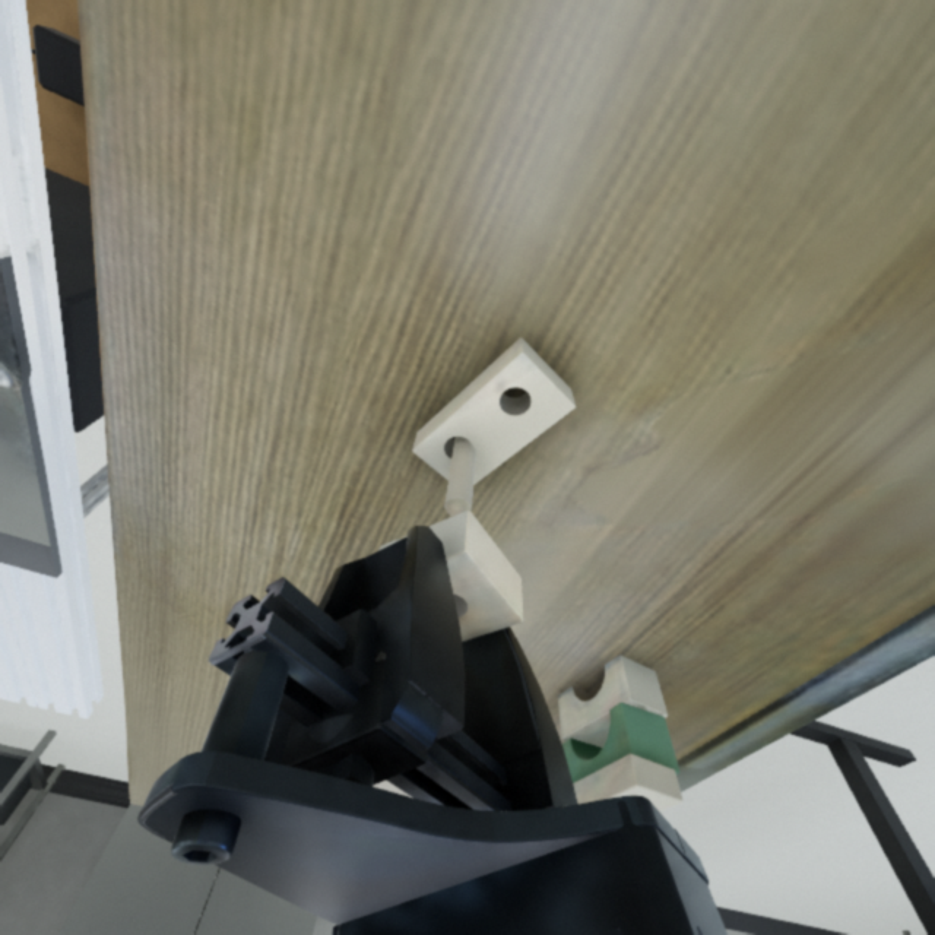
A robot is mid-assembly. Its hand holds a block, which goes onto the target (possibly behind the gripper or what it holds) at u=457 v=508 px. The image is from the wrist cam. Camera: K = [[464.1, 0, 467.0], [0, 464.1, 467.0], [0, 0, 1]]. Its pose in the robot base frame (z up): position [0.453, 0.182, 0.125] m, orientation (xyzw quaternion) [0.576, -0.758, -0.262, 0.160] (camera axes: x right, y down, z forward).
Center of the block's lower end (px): (452, 562)
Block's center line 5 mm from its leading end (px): (450, 576)
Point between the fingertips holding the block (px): (437, 596)
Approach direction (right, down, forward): [0.06, -0.58, 0.81]
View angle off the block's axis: 47.6°
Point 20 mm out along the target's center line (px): (452, 551)
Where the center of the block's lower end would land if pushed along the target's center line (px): (459, 497)
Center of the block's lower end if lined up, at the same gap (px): (450, 573)

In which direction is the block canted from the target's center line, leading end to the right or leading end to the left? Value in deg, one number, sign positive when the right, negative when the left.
0.0

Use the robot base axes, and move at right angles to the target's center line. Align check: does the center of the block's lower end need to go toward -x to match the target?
Yes

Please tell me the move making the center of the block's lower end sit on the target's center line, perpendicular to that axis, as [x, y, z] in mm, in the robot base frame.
[-4.4, 2.1, 0.0]

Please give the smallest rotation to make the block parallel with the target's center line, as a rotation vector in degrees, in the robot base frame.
[0, 0, 0]

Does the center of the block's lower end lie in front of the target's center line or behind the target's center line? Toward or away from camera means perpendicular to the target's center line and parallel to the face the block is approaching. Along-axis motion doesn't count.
In front

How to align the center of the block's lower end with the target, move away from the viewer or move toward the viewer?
Away
